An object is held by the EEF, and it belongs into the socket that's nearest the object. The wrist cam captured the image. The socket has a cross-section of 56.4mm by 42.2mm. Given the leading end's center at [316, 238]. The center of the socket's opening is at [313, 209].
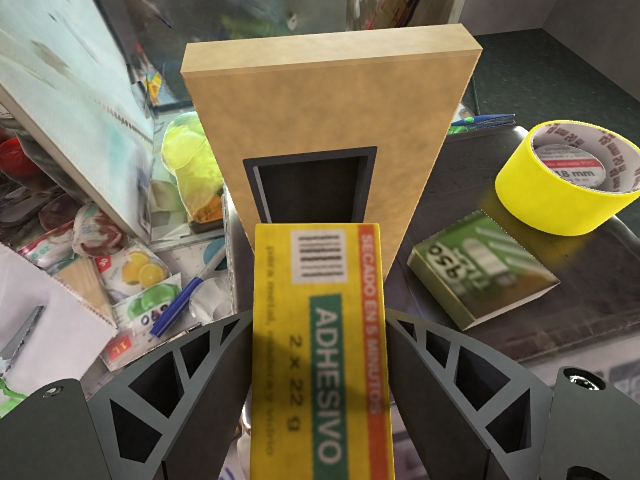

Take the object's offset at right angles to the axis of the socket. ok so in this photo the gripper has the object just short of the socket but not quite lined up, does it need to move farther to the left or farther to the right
farther to the right
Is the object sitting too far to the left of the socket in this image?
Yes
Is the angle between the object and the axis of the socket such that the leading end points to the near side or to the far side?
Near side
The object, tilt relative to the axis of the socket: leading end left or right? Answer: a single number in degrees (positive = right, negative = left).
+6
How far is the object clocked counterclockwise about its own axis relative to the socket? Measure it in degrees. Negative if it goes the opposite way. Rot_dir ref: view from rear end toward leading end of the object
0
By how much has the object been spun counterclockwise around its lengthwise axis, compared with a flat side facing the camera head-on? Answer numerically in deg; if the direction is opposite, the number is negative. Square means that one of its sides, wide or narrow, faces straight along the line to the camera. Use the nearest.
-1
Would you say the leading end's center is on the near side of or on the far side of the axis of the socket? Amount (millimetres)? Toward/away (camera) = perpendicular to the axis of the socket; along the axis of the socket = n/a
Far side, 2 mm
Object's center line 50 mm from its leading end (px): [320, 363]
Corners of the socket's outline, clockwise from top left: [252, 166], [368, 155], [354, 238], [274, 247]
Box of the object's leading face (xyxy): [254, 219, 378, 250]
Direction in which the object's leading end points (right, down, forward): [-0.04, -0.98, 0.20]
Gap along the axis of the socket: 14 mm
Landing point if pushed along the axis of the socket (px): [312, 212]
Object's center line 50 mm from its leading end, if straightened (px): [334, 363]
